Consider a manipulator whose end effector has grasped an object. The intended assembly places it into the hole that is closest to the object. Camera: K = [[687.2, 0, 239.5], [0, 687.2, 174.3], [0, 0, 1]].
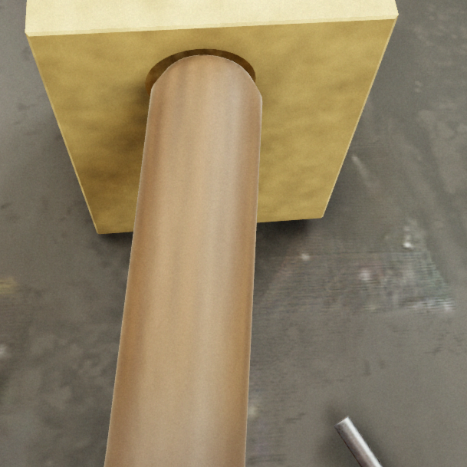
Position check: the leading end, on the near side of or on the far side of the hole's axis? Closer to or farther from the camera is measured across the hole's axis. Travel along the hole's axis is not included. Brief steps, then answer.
Leading end at [208, 79], hole at [200, 83]
Gap along the axis ≈ 2.1 mm
Pushed straight in, it lands at [207, 71]
Its miss has a component of 11.3 px to the near side
Scale that way ≈ 2.87 px/mm
Offset = 11.3 / 2.87 = 3.9 mm
Answer: near side
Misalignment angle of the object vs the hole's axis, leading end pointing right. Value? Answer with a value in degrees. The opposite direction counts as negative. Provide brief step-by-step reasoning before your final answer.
Leading end at [208, 79]
50 mm back along its center line: [186, 325]
If it were straight, that would be at [231, 326]
The difference has a component of 44.5 px left
At about 6.03 px/mm, that's 44.5 / 6.03 = 7.4 mm
Its tail end leans asin(7.4 / 50) = 9° that way, so its leading end points right
Answer: 9
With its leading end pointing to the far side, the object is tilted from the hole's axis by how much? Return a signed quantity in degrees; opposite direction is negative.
1
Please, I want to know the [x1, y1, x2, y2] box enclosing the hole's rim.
[145, 48, 255, 113]
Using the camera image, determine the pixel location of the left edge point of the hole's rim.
[145, 88]
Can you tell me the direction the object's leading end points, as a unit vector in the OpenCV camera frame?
[0.05, -0.88, 0.48]
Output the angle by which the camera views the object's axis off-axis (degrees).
54°
